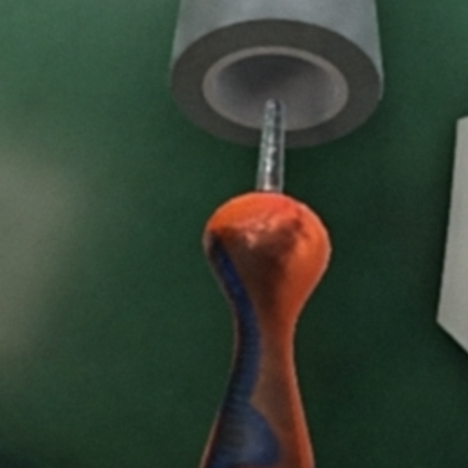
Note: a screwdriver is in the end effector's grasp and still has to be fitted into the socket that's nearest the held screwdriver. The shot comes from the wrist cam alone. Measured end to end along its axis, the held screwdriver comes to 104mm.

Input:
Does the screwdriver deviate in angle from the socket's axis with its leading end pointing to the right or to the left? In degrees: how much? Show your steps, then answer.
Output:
Leading end at (275, 102)
50 mm back along its center line: (259, 405)
If it were straight, that would be at (264, 403)
The difference has a component of 4.2 px to the left
At about 6.79 px/mm, that's 4.2 / 6.79 = 0.6 mm
Its tail end leans asin(0.6 / 50) = 1° that way, so its leading end points to the right
Final answer: 1° right
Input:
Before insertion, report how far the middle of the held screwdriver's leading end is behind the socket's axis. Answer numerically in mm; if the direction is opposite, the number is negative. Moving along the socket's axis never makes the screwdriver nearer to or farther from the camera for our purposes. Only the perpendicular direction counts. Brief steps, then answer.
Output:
Leading end at (275, 102), socket at (275, 92)
Gap along the axis ≈ 4.3 mm
Pushed straight in, it lands at (275, 83)
Its miss has a component of 9.0 px toward the viewer
Scale that way ≈ 3.56 px/mm
Offset = 9.0 / 3.56 = 2.5 mm
Final answer: -2.5
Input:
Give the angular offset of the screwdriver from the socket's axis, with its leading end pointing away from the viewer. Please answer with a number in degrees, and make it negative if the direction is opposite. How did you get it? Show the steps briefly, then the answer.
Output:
If it were straight, the screwdriver would be seen about 52° from end-on
It's seen about 67° from end-on
Its tail end leans 67 - 52 = 15° away from the viewer, so its leading end points toward the viewer
Final answer: -15
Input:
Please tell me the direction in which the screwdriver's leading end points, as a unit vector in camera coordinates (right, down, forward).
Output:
[0.05, -1.00, 0.06]
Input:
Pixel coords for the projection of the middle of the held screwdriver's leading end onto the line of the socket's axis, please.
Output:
(274, 111)
